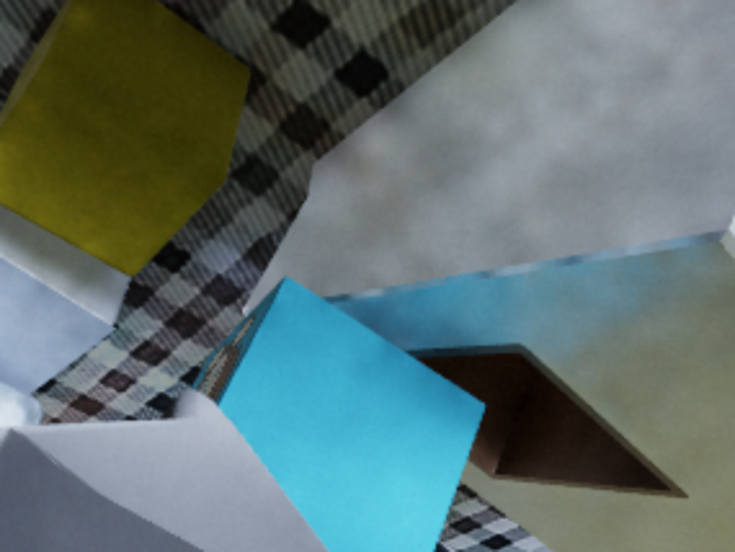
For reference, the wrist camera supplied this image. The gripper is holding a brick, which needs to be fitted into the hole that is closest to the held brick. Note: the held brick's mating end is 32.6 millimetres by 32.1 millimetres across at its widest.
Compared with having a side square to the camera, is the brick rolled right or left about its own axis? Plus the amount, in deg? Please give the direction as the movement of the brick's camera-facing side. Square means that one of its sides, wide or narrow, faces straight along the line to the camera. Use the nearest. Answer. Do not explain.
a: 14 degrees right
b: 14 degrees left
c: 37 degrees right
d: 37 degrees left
a

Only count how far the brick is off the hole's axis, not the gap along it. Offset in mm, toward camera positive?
2.6 mm

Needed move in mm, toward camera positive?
-2.6 mm

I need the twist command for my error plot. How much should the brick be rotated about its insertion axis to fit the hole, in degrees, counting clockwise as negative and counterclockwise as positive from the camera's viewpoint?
-17°

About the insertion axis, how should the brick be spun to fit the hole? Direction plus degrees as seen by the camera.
CW 17°

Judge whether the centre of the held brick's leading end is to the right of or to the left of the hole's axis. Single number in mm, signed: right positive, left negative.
-24.5

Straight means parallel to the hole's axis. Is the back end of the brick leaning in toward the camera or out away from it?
toward

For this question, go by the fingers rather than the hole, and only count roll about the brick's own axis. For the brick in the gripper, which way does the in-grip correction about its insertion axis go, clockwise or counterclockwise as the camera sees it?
clockwise

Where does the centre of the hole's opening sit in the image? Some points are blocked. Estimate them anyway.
(504, 423)

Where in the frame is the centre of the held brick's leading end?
(338, 377)

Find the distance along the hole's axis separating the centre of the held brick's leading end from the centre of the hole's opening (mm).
5.4

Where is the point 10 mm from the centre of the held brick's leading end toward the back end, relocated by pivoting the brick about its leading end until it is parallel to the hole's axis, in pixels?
(307, 437)

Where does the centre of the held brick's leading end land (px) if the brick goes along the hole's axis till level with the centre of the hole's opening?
(354, 345)

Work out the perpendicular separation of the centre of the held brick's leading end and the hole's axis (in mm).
24.7
